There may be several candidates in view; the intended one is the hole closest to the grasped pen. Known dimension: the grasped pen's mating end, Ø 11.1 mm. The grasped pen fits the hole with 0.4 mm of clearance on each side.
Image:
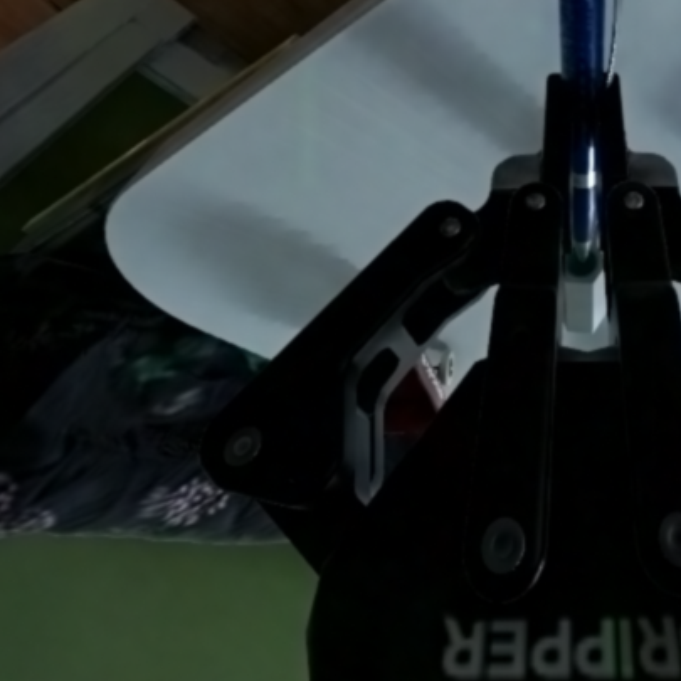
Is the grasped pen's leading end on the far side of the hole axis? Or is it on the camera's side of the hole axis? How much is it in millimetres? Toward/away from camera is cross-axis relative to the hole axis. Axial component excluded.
camera's side, 0.6 mm
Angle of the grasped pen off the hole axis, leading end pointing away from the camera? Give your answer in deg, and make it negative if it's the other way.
0
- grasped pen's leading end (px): (582, 259)
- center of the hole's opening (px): (580, 261)
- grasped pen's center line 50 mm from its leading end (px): (582, 165)
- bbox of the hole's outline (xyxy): [565, 248, 596, 275]
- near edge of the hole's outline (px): (581, 275)
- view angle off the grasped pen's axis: 35 deg
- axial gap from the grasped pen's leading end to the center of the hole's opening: 2.6 mm
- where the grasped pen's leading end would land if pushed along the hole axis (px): (582, 263)
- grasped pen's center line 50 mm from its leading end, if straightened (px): (581, 165)
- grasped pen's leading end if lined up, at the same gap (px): (580, 257)
